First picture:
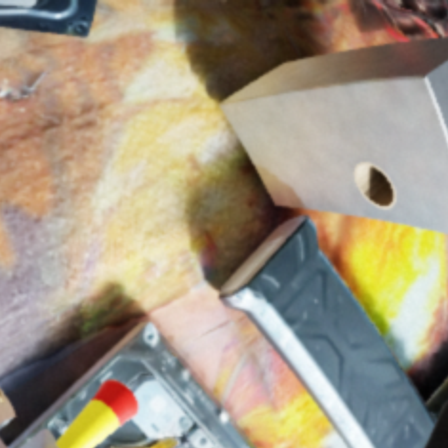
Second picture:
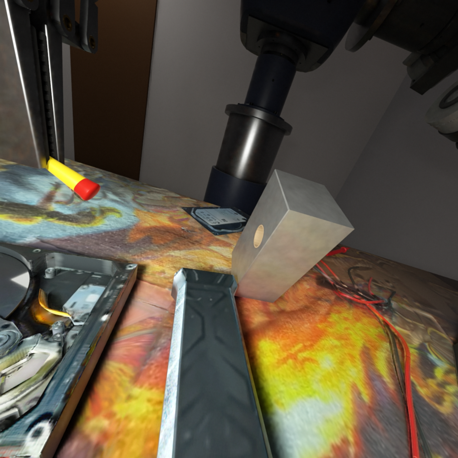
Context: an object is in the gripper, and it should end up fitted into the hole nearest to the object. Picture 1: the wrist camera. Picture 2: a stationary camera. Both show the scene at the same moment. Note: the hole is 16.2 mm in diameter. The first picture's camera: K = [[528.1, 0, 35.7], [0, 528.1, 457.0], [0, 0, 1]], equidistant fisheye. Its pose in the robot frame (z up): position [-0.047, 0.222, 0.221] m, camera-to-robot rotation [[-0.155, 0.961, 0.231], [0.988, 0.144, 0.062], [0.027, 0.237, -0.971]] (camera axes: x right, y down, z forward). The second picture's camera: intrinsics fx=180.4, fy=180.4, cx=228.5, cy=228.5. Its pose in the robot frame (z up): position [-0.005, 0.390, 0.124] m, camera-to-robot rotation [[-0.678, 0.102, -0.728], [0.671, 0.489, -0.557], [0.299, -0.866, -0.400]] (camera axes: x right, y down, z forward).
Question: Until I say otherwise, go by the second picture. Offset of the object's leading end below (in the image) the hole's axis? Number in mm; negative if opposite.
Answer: 0.2
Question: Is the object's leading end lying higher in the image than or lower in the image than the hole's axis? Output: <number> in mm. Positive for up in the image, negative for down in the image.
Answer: -0.2
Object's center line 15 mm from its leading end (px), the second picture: (71,178)
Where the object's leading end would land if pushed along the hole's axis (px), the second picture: (258,236)
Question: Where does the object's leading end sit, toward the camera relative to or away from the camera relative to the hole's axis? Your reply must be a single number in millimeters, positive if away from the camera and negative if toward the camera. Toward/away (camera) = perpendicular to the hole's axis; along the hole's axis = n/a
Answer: -0.4
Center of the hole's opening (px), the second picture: (258,236)
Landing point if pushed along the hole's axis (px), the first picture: (375,186)
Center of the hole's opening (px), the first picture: (374,185)
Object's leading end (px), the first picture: (123,395)
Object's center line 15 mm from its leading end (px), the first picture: (90,427)
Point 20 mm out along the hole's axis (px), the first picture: (341,213)
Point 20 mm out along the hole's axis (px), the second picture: (233,229)
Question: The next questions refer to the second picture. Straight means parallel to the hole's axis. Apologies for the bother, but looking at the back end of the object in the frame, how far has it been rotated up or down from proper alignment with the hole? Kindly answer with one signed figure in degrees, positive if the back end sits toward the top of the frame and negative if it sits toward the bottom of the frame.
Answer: +24°
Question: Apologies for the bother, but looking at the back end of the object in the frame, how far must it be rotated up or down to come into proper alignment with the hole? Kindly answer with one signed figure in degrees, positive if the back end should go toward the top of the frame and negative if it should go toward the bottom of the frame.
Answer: -24°
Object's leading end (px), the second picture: (94,194)
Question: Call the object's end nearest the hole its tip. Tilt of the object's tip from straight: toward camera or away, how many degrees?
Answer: Away, 11°
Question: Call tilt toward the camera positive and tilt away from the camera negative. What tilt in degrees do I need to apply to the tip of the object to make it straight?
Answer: +11°
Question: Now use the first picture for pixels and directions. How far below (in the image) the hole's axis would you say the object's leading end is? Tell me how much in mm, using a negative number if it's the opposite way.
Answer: 0.4
